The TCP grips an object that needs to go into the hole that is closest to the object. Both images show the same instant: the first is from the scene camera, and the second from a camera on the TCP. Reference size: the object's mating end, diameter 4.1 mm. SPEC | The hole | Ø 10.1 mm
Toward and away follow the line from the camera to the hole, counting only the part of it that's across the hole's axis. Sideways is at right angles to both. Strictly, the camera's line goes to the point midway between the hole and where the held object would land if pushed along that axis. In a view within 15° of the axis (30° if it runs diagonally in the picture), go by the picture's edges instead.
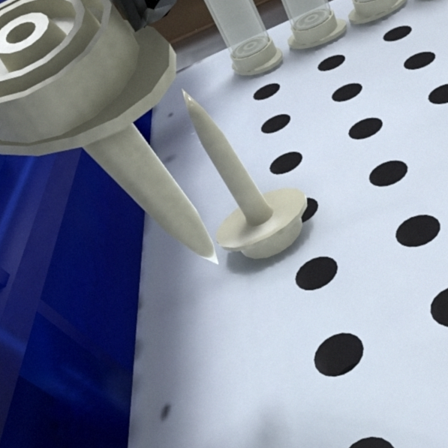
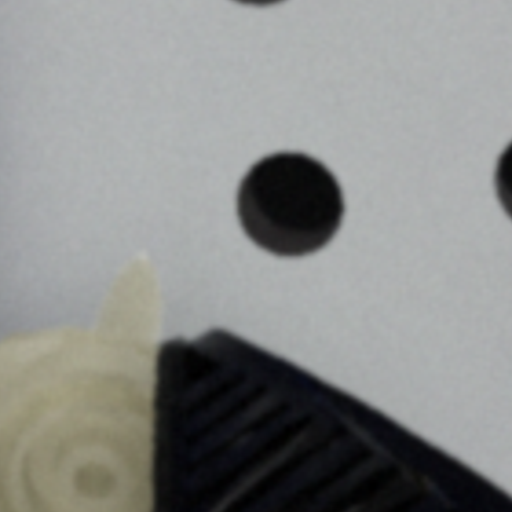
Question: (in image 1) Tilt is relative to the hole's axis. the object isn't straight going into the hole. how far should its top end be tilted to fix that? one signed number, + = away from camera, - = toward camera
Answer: +13°

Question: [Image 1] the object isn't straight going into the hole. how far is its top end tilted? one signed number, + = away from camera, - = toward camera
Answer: -13°

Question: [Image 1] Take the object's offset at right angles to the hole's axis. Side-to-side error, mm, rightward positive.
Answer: -8 mm

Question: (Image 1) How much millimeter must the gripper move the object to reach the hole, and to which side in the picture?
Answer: 8 mm to the right
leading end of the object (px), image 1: (218, 264)
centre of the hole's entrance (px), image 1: (338, 354)
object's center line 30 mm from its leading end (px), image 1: (86, 109)
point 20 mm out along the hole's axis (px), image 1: (296, 286)
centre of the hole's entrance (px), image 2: (289, 204)
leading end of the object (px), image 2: (144, 250)
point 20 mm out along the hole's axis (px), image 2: (265, 249)
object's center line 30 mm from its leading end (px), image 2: (107, 421)
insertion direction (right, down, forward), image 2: [0.21, -0.11, 0.97]
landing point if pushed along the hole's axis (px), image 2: (191, 187)
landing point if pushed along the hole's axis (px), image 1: (293, 362)
